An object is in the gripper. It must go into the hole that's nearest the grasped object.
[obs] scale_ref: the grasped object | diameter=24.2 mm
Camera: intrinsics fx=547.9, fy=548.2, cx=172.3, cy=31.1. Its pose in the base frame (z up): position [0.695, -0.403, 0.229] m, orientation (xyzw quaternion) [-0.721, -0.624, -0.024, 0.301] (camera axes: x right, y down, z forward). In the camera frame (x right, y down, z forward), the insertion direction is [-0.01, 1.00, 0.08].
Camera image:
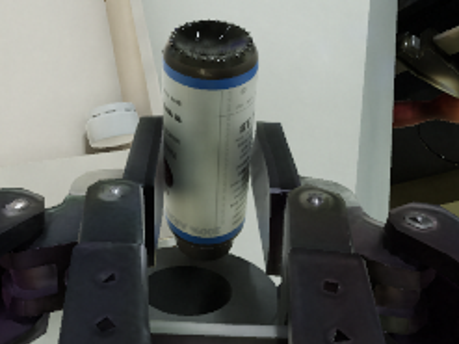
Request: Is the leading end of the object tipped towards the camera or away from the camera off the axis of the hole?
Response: away
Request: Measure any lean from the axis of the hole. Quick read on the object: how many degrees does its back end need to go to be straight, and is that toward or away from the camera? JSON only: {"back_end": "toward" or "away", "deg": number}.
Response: {"back_end": "away", "deg": 24.9}
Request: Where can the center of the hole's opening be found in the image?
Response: (186, 288)
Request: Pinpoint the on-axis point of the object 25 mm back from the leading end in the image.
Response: (206, 175)
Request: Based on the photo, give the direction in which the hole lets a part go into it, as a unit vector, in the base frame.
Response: [0.88, -0.02, -0.47]
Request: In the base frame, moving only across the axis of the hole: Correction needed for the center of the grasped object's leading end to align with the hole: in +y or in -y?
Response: -y
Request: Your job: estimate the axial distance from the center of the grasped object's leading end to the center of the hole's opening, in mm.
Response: 7.3
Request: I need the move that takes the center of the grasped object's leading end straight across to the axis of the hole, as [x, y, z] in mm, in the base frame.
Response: [5.6, -13.1, 11.0]
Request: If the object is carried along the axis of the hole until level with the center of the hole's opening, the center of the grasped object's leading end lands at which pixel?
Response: (203, 258)
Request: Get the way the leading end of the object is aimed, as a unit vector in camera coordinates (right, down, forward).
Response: [0.00, 0.87, 0.49]
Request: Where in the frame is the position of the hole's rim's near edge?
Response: (185, 315)
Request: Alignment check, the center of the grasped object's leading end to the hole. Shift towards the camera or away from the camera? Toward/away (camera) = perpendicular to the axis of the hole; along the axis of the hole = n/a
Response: towards
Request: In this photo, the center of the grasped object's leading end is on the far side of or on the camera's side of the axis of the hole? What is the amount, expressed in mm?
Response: 17.3 mm to the far side
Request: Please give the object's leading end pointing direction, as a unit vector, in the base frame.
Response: [0.63, 0.19, -0.75]
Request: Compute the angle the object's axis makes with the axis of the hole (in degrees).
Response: 24.9
